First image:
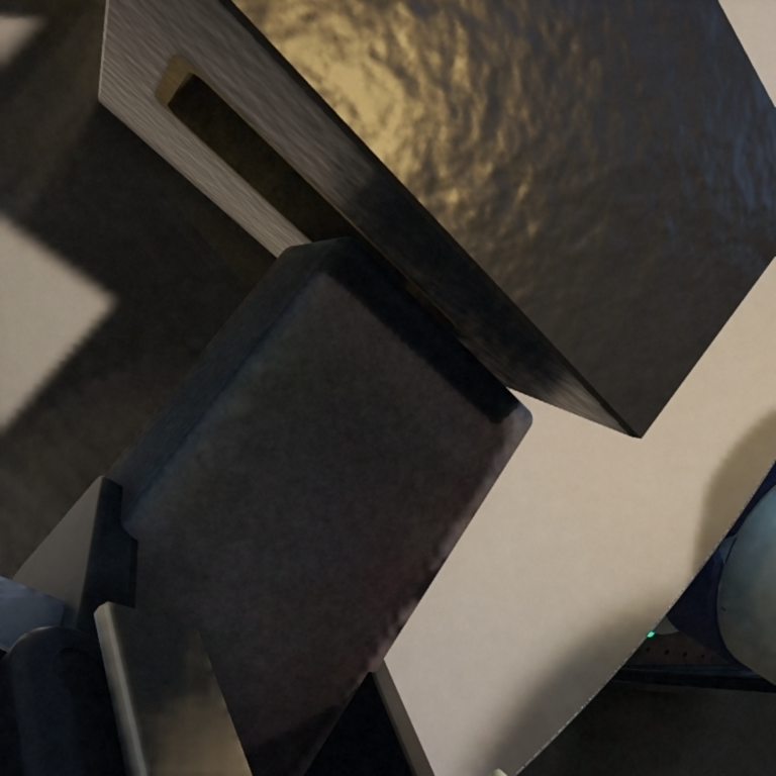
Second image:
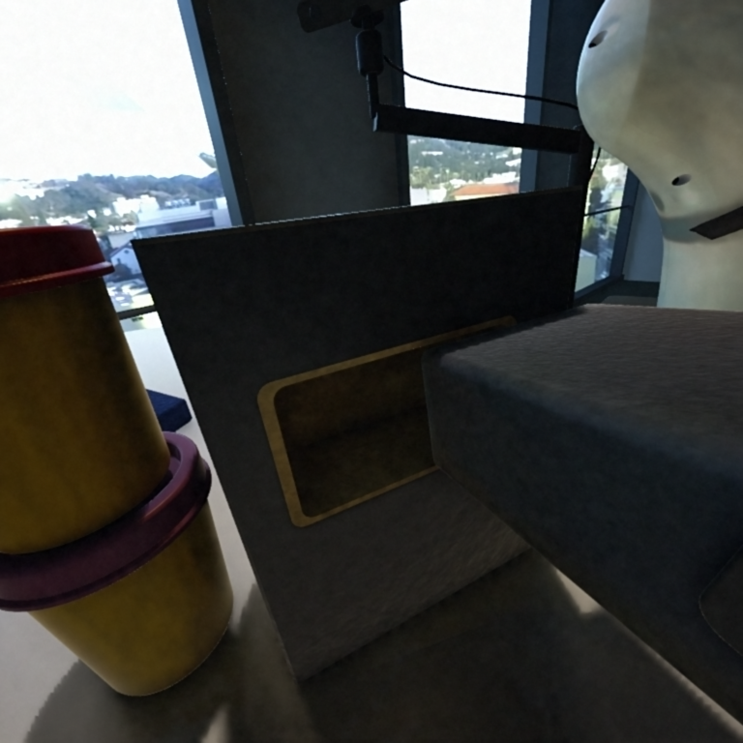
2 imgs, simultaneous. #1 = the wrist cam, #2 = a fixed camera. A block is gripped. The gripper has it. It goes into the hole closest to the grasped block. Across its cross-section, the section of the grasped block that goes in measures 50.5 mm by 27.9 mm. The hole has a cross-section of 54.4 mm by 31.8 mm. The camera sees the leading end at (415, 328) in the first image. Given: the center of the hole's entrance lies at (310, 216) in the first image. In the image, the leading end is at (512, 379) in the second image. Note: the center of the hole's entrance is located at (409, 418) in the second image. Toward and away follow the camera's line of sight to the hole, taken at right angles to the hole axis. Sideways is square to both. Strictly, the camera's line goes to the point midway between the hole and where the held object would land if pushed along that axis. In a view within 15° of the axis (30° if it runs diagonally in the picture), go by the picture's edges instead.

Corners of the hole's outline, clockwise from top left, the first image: (191, 68), (460, 330), (383, 307), (165, 106)
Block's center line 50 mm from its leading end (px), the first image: (250, 560)
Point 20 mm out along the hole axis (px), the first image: (235, 309)
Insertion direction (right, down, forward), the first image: [0.61, -0.79, 0.08]
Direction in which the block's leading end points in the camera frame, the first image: [0.57, -0.80, 0.19]
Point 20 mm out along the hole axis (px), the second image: (469, 470)
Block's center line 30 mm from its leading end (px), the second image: (649, 425)
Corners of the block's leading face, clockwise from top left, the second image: (416, 350), (586, 302), (583, 401), (430, 464)
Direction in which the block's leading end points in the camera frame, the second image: [-0.39, -0.23, 0.89]
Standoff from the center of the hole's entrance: 2 mm
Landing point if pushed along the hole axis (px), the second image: (505, 376)
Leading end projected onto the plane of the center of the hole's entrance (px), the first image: (422, 319)

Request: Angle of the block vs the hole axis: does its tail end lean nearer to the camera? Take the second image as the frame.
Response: Yes

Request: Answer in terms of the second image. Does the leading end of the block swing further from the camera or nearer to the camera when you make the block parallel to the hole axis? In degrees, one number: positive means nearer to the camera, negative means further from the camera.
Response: 5

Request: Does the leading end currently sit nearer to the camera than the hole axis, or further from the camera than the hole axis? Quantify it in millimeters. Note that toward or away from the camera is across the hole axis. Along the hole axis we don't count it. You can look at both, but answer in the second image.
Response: Further, 19 mm

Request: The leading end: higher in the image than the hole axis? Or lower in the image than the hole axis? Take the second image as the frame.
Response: Higher

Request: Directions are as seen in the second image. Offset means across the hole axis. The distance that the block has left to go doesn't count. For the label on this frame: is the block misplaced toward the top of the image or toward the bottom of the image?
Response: Top

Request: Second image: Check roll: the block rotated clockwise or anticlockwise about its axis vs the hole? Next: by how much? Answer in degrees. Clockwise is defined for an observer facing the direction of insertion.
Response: 0°

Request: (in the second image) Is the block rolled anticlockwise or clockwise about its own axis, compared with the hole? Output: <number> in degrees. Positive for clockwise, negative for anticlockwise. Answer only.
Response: 0

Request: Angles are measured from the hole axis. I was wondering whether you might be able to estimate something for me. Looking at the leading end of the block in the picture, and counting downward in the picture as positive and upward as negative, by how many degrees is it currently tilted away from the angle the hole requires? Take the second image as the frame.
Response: +5°

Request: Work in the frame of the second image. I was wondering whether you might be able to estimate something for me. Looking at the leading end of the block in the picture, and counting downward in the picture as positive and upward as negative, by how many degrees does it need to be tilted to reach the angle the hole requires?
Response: -5°
